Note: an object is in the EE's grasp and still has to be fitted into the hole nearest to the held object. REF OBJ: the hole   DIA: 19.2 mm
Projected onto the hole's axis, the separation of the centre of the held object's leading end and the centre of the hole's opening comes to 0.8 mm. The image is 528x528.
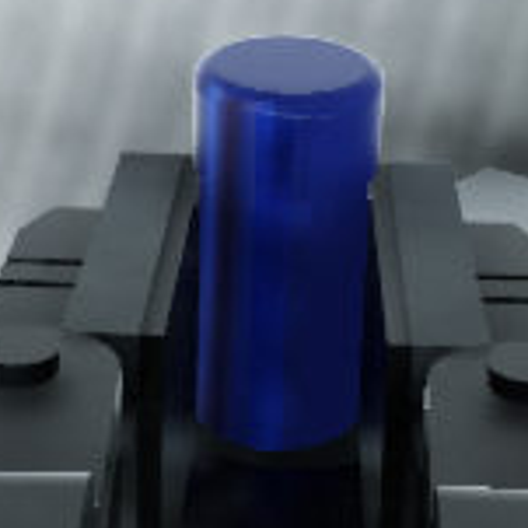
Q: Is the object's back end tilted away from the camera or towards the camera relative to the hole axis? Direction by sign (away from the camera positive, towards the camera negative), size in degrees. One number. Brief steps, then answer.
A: Leading end at (276, 403)
30 mm back along its center line: (289, 66)
If it were straight, that would be at (289, 56)
The difference has a component of 8.9 px towards the camera
At about 3.79 px/mm, that's 8.9 / 3.79 = 2.3 mm
Its back end leans asin(2.3 / 30) = 4° that way, so its leading end points away from the camera
Final answer: -4
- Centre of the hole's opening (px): (296, 411)
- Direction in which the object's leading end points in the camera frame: [-0.04, 0.94, 0.34]
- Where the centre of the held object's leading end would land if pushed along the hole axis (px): (276, 412)
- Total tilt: 4 deg
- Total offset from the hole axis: 1.6 mm
